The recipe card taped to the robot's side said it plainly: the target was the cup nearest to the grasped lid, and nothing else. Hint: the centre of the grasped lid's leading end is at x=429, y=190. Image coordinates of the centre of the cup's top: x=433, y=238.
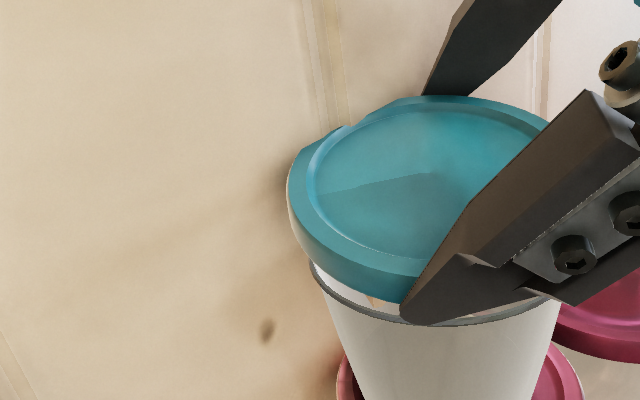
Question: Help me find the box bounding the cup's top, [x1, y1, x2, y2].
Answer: [307, 187, 579, 323]

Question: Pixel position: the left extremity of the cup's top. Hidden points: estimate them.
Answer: x=309, y=242

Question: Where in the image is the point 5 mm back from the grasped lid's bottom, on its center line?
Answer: x=429, y=176

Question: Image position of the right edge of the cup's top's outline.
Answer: x=574, y=233

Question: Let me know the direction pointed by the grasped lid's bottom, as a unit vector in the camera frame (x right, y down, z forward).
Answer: [0.14, 0.75, 0.64]

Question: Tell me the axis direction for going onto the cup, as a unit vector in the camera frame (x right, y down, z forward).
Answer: [0.15, 0.90, 0.40]

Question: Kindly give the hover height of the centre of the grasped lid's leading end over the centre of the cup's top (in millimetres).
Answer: 16 mm

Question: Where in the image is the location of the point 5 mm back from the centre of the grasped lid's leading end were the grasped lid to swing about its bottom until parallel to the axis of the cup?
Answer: x=428, y=174

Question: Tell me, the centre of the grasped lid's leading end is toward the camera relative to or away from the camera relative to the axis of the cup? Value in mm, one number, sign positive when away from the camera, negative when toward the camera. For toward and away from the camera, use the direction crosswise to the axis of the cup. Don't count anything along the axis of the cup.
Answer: -1

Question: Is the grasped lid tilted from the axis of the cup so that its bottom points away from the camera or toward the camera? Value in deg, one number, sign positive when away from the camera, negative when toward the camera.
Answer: 15.9

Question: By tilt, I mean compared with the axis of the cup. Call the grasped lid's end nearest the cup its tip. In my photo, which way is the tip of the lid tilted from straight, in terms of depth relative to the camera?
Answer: Away from the camera

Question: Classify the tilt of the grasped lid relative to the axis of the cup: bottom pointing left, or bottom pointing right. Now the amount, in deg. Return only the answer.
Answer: left, 3.2°

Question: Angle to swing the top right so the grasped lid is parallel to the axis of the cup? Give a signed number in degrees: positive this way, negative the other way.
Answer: -3.2

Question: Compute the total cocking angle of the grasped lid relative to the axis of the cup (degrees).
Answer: 16.2°

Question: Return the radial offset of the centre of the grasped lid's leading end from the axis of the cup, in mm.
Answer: 1 mm
